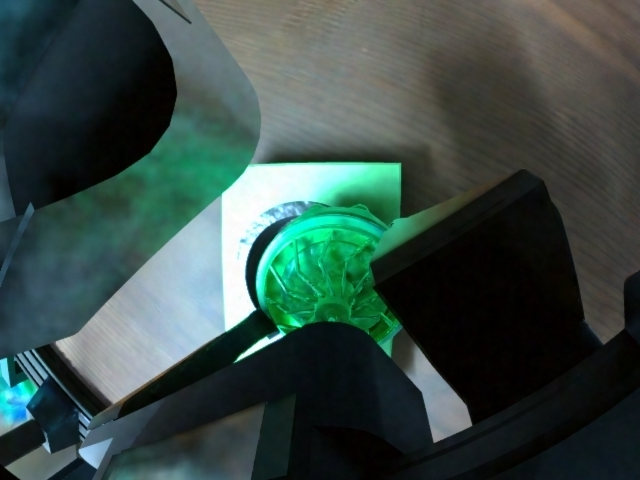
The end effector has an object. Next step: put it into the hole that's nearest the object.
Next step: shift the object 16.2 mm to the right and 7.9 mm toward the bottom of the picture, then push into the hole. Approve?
No. That move goes the wrong way. Swing the object's rear end 7 deg to the left and 15 deg toward the top of the picture, pivoting on its leading end. Shift the object 16.2 mm to the left and 7.9 mm toward the bottom of the picture. Then push it straight in.
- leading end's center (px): (338, 265)
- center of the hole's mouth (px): (302, 279)
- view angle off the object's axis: 25 deg
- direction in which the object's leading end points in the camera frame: [0.11, -0.35, 0.93]
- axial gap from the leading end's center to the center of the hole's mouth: 7.3 mm
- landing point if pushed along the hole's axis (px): (342, 262)
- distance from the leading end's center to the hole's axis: 18.0 mm
